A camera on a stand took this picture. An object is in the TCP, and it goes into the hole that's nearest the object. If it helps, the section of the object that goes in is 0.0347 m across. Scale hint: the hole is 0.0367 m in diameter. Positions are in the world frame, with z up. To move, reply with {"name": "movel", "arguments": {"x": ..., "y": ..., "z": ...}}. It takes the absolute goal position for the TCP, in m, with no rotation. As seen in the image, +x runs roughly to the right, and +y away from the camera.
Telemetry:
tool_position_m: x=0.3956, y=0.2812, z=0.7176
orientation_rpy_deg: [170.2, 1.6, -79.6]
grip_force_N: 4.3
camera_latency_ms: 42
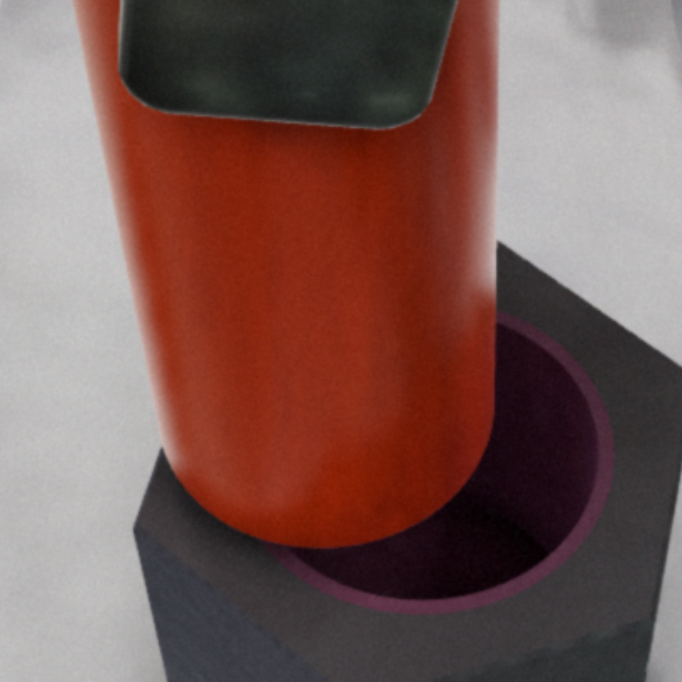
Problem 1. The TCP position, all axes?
x=0.3956, y=0.2812, z=0.7176
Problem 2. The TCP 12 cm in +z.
{"name": "movel", "arguments": {"x": 0.3956, "y": 0.2812, "z": 0.8376}}
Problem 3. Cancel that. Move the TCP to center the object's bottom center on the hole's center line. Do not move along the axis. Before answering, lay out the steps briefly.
Now at x=0.3956, y=0.2812, z=0.7176
Move by x=0.0102, y=-0.0018, z=0.0000
x: 0.3956 + 0.0102 = 0.4058
y: 0.2812 - 0.0018 = 0.2794
z: 0.7176 + 0.0000 = 0.7176
Answer: {"name": "movel", "arguments": {"x": 0.4058, "y": 0.2794, "z": 0.7176}}
